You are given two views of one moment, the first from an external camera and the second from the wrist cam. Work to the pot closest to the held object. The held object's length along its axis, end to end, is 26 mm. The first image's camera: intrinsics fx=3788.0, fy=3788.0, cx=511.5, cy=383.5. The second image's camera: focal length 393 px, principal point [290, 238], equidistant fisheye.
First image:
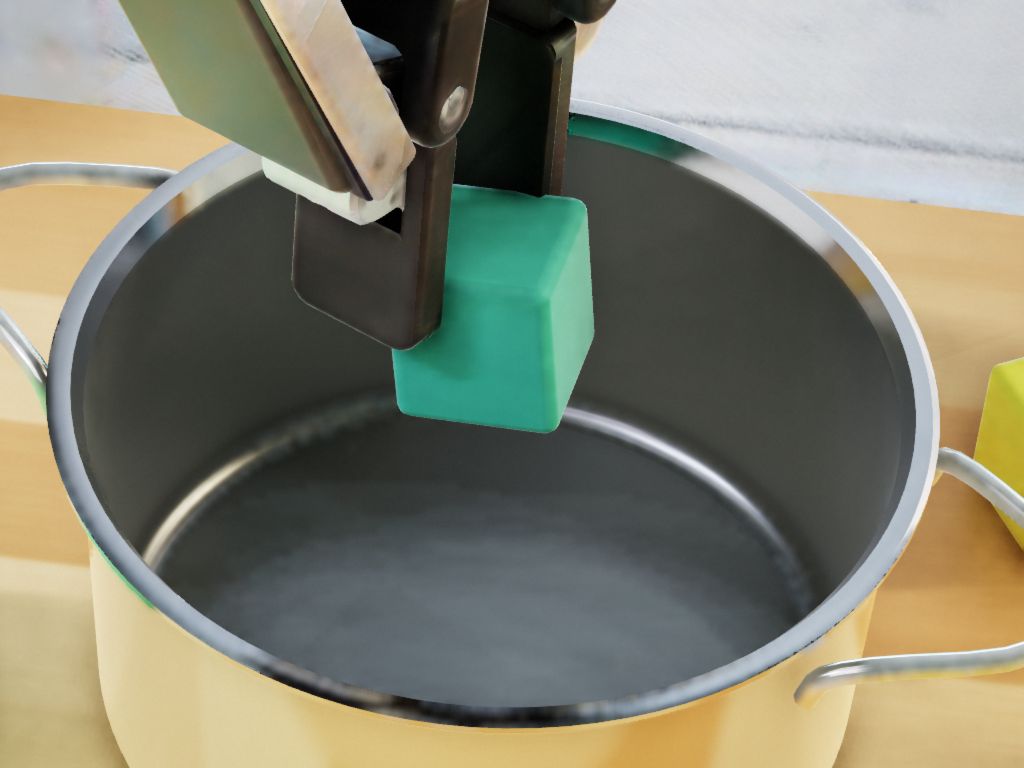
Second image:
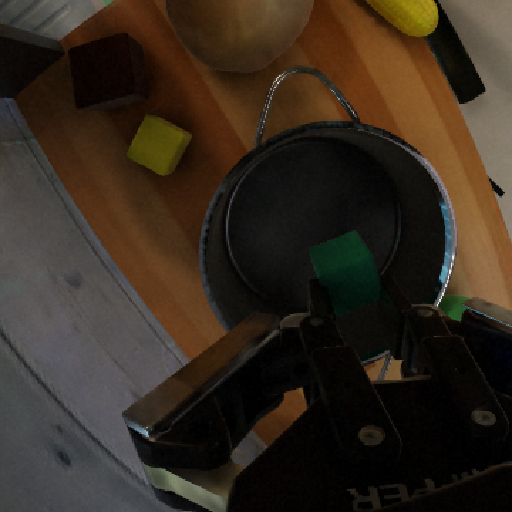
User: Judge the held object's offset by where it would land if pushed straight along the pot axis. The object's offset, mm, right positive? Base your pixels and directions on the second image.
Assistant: 0.7 mm
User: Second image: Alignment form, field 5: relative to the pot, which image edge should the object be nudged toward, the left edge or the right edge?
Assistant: Left edge
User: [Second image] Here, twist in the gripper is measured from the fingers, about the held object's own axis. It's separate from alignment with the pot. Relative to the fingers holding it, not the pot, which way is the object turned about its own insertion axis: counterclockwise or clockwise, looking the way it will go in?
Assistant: Counterclockwise
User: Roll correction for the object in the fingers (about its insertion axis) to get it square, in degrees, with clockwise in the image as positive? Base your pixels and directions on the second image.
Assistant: 19°
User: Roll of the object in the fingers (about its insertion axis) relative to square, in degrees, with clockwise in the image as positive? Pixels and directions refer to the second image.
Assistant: -19°
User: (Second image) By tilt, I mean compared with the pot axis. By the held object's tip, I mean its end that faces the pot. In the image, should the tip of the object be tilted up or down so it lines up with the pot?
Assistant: down
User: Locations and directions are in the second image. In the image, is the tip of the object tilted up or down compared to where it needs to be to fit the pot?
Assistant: up
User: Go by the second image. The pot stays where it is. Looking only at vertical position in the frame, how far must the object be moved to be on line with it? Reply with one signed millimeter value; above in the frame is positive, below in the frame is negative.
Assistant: -0.9 mm
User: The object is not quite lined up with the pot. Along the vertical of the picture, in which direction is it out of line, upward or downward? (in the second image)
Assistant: Upward
